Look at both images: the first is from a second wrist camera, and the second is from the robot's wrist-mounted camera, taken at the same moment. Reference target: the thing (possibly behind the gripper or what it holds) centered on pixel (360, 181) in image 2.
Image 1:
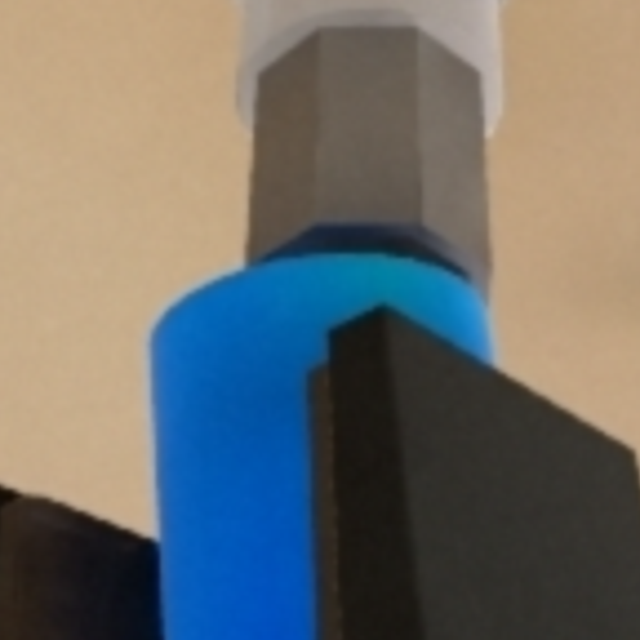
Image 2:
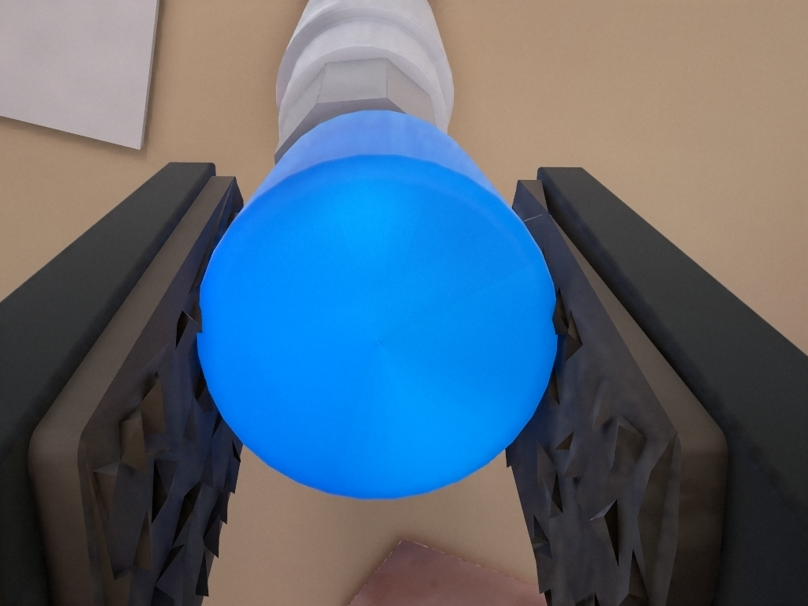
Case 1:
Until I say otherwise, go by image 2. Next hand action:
Swing the gripped cap's back end 10.9° further from the camera, pivoting on its leading end. Move the gripped cap 1.9 mm to the left and 3.4 mm nearer to the camera. Then guide it straight on.
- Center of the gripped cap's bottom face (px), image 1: (317, 334)
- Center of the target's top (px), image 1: (368, 299)
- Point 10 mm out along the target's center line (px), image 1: (367, 416)
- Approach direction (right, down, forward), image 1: [0.04, -0.80, 0.59]
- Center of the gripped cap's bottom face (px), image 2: (376, 225)
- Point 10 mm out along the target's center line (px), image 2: (358, 216)
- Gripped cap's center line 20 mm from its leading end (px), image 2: (377, 274)
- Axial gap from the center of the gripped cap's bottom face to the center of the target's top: 4.2 mm
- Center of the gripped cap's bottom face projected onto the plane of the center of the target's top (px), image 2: (376, 211)
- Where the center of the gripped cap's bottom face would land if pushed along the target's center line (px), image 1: (318, 287)
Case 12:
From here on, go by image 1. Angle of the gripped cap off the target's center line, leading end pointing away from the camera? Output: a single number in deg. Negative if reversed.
-8.5
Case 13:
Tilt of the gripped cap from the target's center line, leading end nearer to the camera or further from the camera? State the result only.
Nearer
